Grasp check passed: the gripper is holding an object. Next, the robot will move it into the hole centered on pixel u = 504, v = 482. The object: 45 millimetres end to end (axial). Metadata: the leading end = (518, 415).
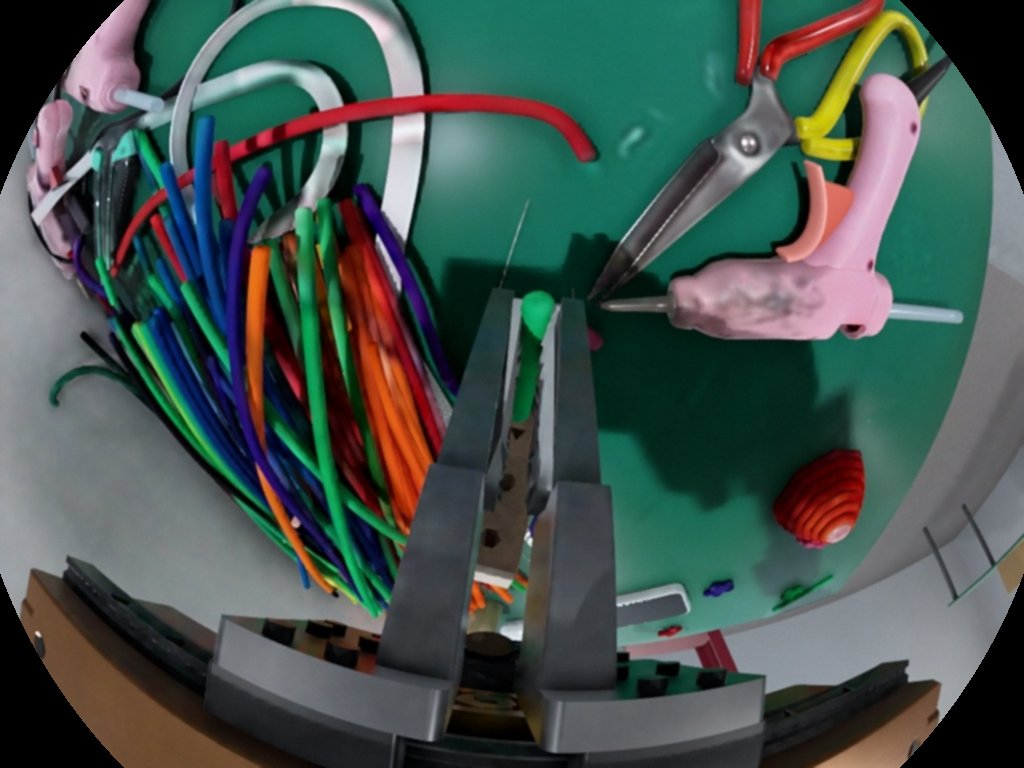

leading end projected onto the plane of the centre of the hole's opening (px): (509, 458)
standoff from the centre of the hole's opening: 26.5 mm

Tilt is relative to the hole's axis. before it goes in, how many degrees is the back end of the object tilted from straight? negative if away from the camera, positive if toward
+5.1°

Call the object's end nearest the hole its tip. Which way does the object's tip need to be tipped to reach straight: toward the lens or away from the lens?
Toward the lens, by 5.1°.
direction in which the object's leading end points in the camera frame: [-0.07, 0.55, 0.83]

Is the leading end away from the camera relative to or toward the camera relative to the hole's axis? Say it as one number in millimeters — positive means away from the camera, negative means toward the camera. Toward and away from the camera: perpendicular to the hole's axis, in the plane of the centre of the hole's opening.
9.2

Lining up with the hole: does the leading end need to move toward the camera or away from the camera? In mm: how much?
toward, 9.2 mm

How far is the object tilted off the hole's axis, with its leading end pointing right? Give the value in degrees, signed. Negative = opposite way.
0.7
